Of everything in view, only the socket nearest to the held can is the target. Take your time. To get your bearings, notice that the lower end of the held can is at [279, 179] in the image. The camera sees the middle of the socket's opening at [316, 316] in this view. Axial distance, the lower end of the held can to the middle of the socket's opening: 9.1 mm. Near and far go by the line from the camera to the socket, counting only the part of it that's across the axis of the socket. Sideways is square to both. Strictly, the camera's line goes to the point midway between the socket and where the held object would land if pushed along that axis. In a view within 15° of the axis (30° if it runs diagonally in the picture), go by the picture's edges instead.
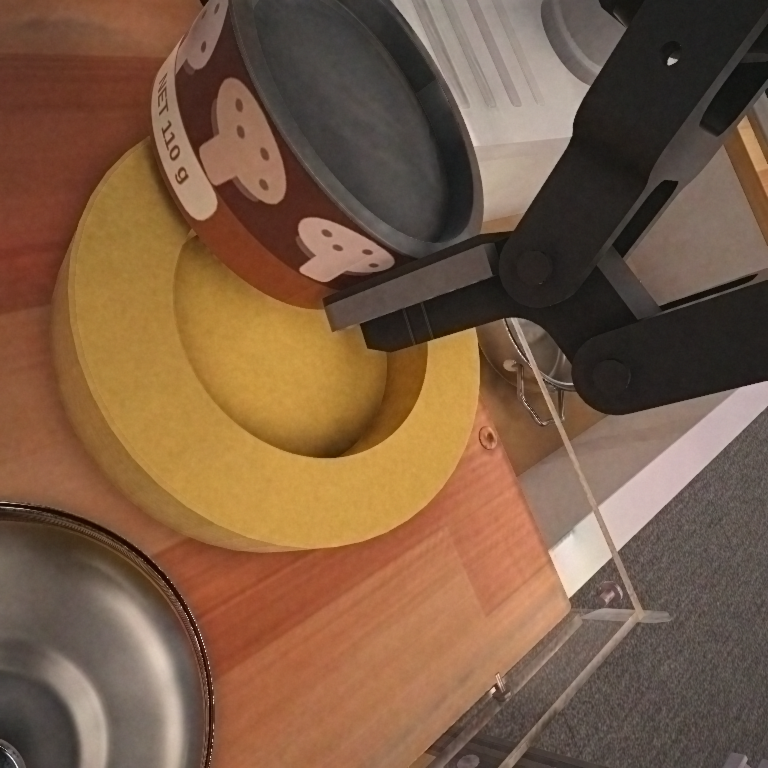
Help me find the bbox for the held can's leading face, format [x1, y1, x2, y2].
[146, 48, 375, 310]
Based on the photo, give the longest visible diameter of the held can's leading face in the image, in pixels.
302 px
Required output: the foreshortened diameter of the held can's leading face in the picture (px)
171 px
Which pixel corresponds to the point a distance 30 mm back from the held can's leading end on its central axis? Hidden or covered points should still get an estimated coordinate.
[378, 99]
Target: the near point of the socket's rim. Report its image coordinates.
[224, 412]
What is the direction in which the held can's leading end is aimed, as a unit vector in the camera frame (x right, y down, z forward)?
[-0.73, 0.30, 0.61]
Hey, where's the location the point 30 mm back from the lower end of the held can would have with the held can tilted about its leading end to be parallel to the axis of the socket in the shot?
[351, 95]
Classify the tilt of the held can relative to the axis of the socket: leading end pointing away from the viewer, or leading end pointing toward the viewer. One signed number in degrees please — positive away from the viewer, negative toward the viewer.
-12
